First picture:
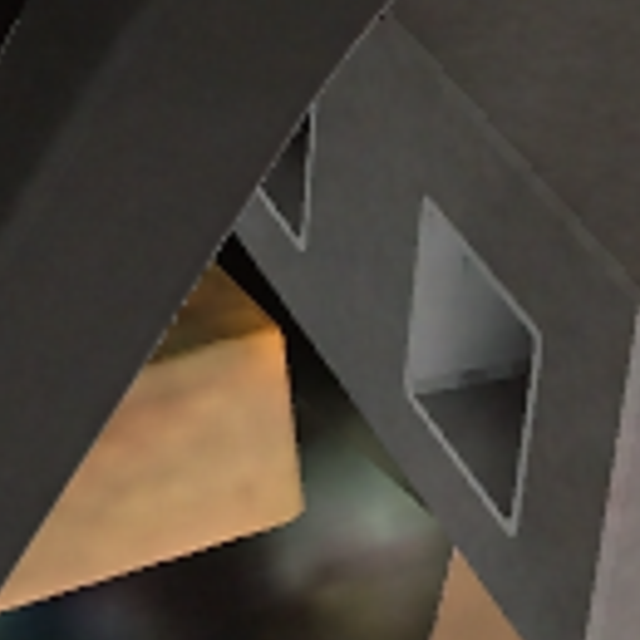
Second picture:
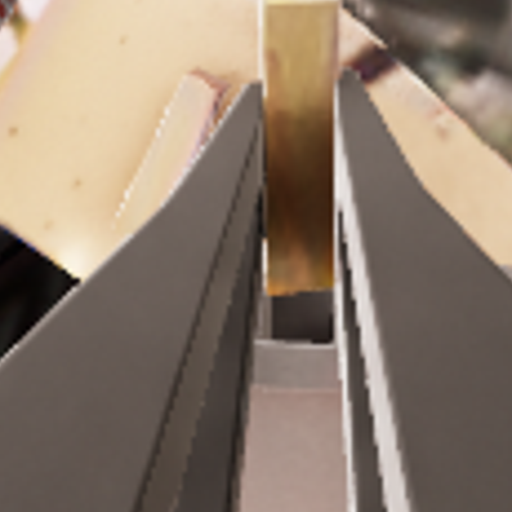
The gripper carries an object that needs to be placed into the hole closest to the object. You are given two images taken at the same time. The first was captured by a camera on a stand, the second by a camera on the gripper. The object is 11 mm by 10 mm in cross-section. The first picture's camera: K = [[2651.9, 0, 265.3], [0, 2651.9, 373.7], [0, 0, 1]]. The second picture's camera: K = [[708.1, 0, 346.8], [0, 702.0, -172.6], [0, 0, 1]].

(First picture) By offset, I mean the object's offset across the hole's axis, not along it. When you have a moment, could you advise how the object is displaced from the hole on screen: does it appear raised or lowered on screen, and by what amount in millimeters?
Raised, 1.3 mm

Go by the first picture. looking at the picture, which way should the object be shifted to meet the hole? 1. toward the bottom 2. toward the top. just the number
1

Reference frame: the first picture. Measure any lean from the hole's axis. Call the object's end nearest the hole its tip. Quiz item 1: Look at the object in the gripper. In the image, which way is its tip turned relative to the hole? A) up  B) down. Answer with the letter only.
A

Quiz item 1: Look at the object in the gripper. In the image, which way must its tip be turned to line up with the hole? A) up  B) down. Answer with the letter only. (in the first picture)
B

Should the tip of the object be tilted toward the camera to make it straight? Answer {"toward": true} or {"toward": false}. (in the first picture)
{"toward": false}

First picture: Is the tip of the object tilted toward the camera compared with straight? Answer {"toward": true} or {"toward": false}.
{"toward": true}

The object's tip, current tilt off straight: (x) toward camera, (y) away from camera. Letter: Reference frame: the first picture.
x
